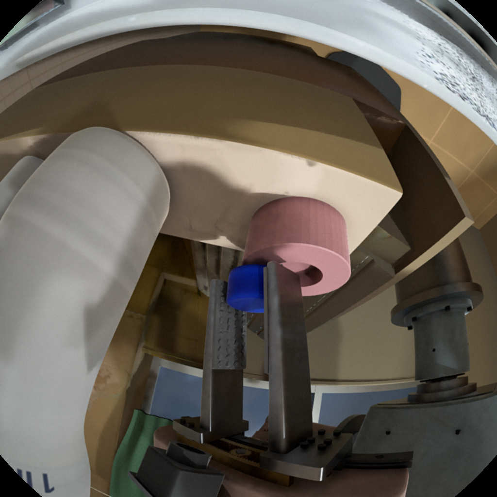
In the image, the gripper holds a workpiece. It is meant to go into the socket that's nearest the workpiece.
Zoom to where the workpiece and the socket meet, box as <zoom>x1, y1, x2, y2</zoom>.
<zoom>120, 140, 370, 390</zoom>
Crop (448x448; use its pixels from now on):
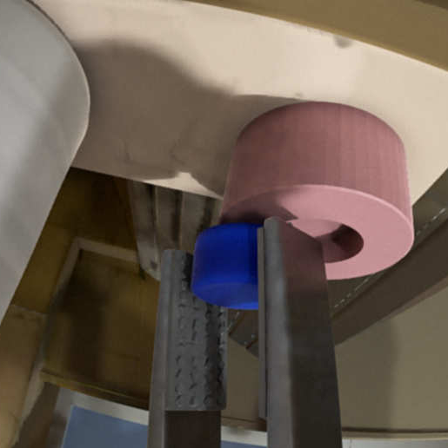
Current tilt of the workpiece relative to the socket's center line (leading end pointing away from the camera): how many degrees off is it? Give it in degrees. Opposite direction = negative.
-1
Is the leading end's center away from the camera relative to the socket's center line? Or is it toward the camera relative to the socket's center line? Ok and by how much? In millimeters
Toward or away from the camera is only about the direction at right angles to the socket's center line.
3 mm toward
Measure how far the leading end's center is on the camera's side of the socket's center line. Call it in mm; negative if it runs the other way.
3
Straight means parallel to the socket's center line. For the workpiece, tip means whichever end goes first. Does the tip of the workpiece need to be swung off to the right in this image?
Yes.
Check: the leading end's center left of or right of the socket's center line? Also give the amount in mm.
22 mm left
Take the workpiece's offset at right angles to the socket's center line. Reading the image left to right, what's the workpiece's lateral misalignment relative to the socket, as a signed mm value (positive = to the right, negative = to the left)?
-22 mm
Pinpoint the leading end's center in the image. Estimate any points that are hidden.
[245, 245]
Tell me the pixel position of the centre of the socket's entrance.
[315, 243]
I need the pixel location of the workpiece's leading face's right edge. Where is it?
[295, 247]
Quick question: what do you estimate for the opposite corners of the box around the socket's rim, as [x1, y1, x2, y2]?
[266, 218, 363, 263]
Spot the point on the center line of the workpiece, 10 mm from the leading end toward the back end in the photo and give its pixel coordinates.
[243, 275]
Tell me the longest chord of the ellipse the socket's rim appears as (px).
97
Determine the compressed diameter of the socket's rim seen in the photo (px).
44
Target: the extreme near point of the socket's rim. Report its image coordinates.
[321, 219]
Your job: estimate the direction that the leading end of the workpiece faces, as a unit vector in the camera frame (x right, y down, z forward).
[0.07, -0.85, 0.52]
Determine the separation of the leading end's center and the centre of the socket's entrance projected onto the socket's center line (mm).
5
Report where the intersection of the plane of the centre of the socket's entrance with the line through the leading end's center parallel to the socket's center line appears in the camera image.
[247, 230]
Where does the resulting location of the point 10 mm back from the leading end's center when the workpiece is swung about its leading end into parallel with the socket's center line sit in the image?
[240, 274]
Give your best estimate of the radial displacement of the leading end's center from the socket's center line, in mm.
22
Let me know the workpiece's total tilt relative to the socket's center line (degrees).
6
